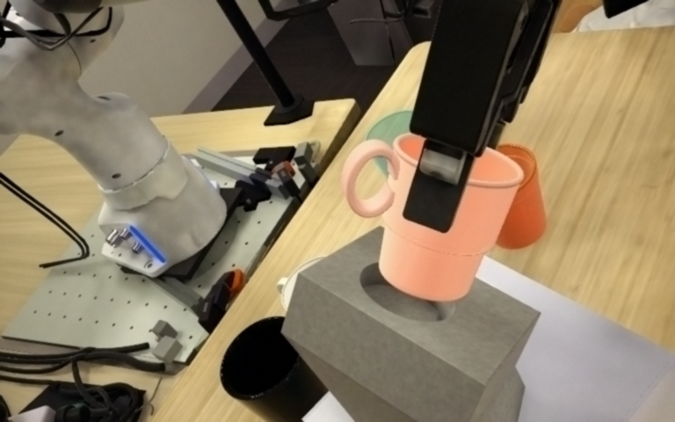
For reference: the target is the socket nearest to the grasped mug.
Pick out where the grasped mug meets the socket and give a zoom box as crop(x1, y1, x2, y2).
crop(290, 180, 500, 390)
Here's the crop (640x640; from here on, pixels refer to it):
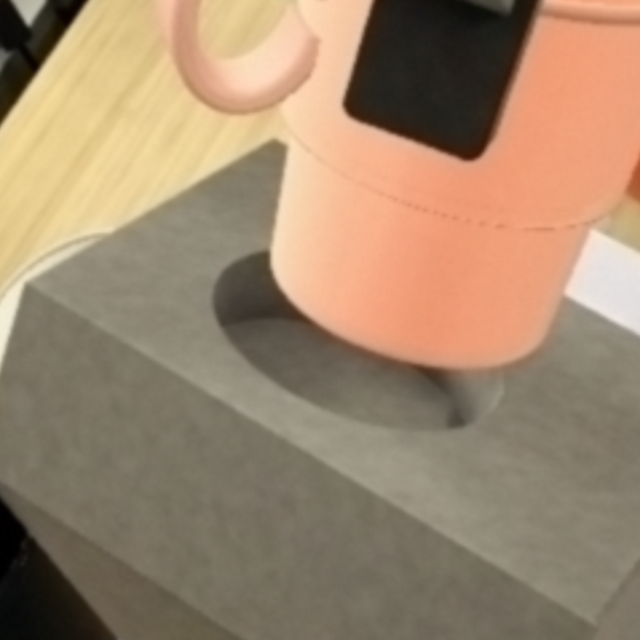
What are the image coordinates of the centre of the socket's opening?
[358, 334]
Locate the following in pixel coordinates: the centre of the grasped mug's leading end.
[406, 296]
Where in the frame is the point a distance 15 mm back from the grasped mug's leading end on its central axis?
[429, 217]
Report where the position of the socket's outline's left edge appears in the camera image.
[217, 278]
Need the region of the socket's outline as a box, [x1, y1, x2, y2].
[212, 249, 502, 430]
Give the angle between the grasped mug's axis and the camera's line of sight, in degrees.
63
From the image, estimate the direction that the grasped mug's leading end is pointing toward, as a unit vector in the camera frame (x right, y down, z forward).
[-0.20, 0.89, 0.40]
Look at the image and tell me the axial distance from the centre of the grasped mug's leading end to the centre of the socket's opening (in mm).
10.3
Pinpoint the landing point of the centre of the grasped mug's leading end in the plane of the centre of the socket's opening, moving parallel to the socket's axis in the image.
[386, 346]
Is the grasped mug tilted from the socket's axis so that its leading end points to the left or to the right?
right
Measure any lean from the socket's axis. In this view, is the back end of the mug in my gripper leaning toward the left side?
Yes
